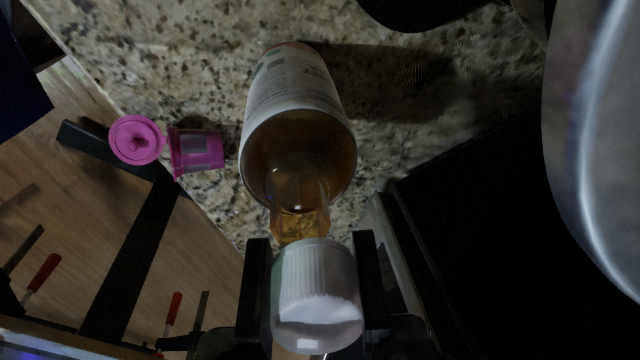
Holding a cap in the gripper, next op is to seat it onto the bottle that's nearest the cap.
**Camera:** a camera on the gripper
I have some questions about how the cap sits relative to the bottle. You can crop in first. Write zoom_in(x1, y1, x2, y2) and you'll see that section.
zoom_in(230, 140, 450, 360)
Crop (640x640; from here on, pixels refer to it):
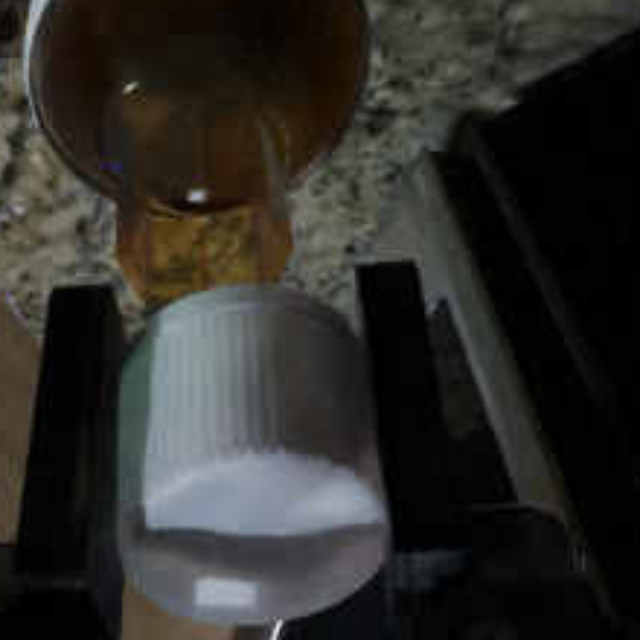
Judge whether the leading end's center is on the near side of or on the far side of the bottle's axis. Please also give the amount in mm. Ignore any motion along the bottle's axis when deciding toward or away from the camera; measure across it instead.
0.8 mm to the near side
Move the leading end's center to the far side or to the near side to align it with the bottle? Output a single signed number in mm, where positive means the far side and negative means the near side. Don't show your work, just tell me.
0.8
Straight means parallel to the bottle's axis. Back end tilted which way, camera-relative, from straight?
Away from the camera.
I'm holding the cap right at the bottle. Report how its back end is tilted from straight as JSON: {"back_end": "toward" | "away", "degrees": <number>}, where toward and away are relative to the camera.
{"back_end": "away", "degrees": 2}
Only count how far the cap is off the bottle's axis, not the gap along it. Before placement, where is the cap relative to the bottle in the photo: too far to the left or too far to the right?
It's too far to the right.
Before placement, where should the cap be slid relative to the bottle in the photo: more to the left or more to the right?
It should be slid more to the left.
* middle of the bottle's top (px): (205, 254)
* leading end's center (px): (242, 373)
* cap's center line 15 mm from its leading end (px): (253, 474)
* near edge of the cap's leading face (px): (234, 283)
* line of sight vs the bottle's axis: 40 deg
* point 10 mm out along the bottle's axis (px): (209, 301)
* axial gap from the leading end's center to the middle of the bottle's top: 24.6 mm
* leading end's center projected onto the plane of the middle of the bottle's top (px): (228, 247)
